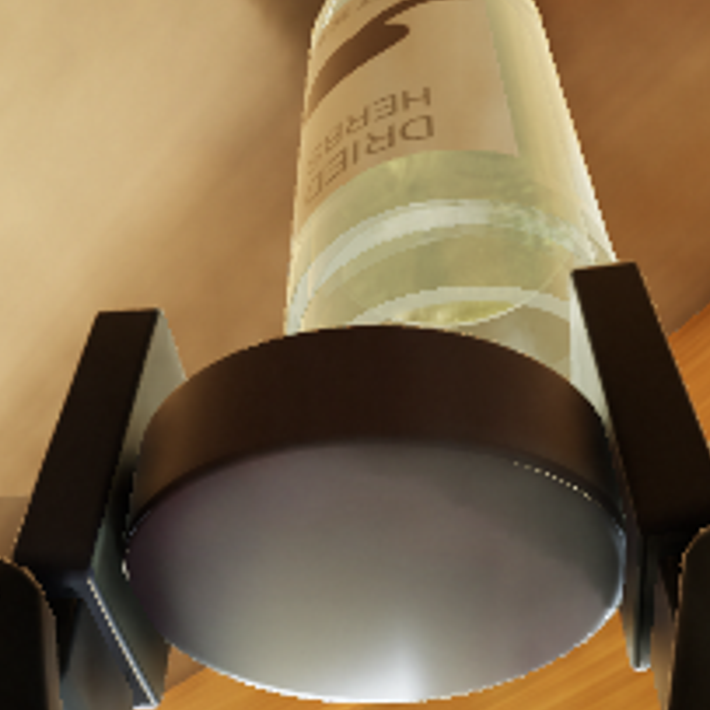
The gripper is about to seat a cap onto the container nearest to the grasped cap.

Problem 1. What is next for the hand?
Move the cap 10 mm right and 11 mm farther from the camera. Then guide it straight on.
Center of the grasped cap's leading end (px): [376, 491]
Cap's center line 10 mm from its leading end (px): [378, 579]
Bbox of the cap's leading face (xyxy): [138, 323, 613, 608]
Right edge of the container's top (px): [636, 394]
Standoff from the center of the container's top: 19 mm
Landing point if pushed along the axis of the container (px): [372, 352]
